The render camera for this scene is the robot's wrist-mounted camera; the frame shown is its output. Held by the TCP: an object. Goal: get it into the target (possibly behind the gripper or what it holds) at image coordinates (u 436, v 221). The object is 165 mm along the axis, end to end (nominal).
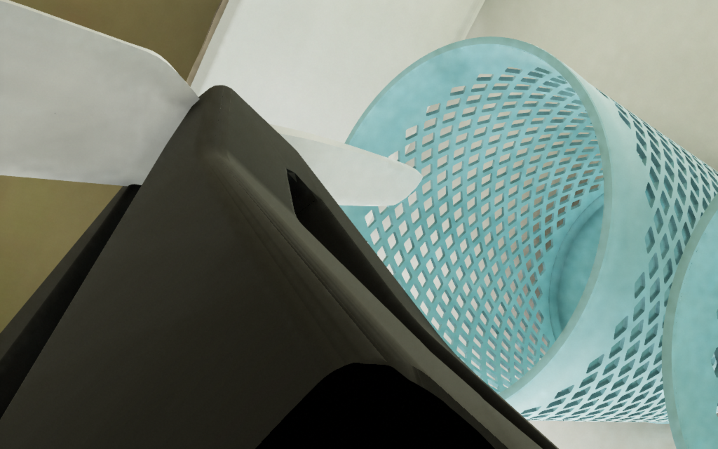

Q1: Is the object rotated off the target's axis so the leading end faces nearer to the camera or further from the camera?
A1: Further
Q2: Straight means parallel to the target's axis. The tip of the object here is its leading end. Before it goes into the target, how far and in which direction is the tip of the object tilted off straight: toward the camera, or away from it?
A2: 30.4° away from the camera
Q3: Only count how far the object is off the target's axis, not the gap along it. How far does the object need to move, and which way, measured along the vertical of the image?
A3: 5.3 mm toward the bottom
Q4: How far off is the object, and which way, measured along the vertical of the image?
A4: 5.3 mm toward the top
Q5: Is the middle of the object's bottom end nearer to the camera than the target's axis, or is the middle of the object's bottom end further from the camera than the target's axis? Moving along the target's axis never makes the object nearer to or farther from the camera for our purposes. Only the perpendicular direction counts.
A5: Nearer
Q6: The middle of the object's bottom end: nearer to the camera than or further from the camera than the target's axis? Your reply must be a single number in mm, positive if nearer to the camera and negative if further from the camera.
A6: 1.6
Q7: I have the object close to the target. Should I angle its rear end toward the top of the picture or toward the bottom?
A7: Top
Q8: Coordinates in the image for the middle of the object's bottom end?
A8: [409, 188]
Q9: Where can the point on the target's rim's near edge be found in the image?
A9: [589, 275]
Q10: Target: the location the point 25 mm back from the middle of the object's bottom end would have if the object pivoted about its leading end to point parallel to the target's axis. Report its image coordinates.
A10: [323, 159]
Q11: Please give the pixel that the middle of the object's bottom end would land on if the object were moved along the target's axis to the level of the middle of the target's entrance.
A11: [448, 202]
